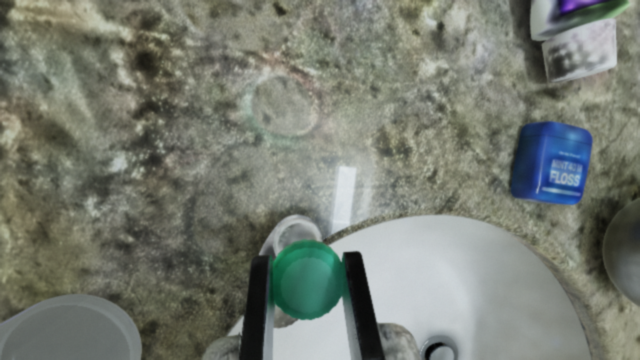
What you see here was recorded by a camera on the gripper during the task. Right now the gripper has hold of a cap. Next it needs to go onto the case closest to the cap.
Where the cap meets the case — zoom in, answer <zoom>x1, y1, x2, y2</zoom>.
<zoom>230, 200, 370, 340</zoom>
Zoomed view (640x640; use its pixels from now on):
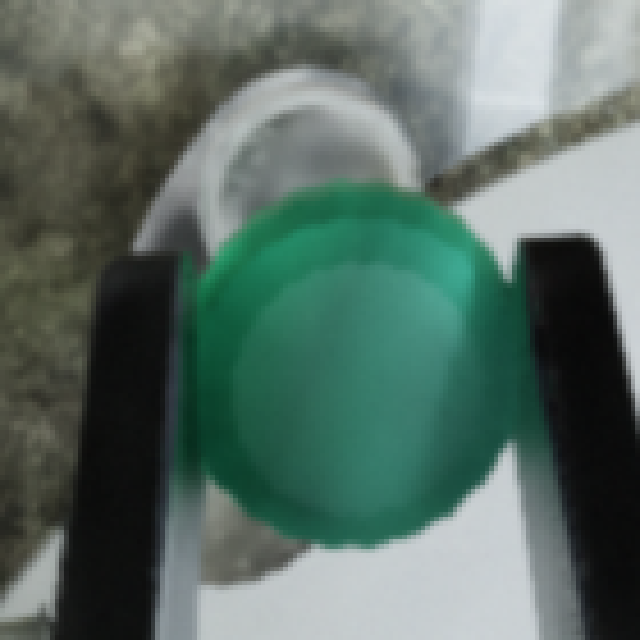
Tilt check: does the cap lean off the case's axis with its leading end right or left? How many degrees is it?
Right, 2°
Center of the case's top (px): (312, 203)
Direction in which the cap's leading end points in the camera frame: [-0.10, 0.02, 0.99]
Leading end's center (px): (352, 346)
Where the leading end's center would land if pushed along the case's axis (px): (326, 241)
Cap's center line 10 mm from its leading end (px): (358, 387)
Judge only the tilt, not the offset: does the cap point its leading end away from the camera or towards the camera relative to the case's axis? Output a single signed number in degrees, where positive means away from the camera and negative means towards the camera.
4
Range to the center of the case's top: 14.5 cm
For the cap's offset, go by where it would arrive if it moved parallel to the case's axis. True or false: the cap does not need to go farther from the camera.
True
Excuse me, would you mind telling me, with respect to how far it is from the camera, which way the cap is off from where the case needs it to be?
Too far from the camera
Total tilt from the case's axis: 5°
